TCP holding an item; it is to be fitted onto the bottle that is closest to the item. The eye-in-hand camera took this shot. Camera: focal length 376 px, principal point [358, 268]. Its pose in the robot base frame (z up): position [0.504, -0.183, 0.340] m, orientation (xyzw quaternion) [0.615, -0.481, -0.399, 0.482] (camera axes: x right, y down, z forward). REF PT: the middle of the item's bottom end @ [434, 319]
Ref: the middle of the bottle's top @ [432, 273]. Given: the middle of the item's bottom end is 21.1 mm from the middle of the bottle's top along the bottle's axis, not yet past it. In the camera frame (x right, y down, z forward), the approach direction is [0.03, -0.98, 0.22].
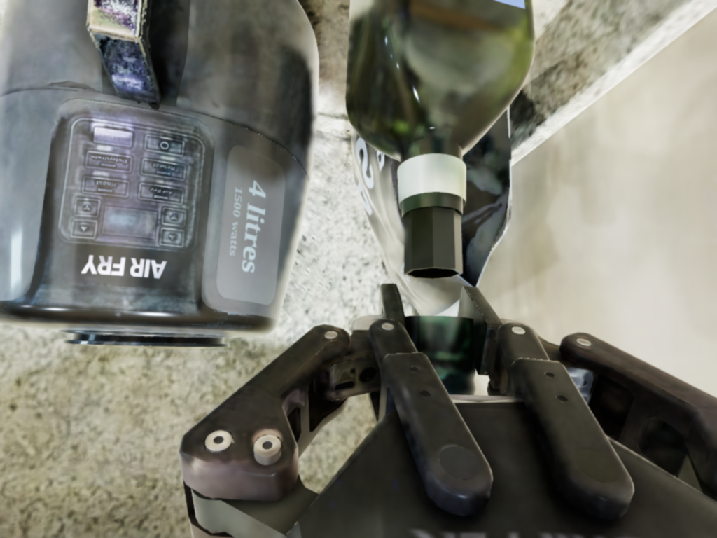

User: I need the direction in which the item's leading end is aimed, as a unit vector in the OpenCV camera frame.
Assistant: [0.03, -0.98, 0.21]
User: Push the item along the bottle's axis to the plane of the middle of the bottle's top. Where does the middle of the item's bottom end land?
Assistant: [433, 268]
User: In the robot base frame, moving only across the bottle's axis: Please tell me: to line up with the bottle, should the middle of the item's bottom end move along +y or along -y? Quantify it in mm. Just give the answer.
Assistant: -y, 4.2 mm
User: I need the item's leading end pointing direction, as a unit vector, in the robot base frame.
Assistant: [0.01, 0.00, -1.00]
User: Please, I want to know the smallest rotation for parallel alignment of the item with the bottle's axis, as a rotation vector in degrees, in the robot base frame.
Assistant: [0, 0, 0]
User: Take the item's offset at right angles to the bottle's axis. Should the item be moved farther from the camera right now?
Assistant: Yes
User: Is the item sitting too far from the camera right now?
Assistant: No
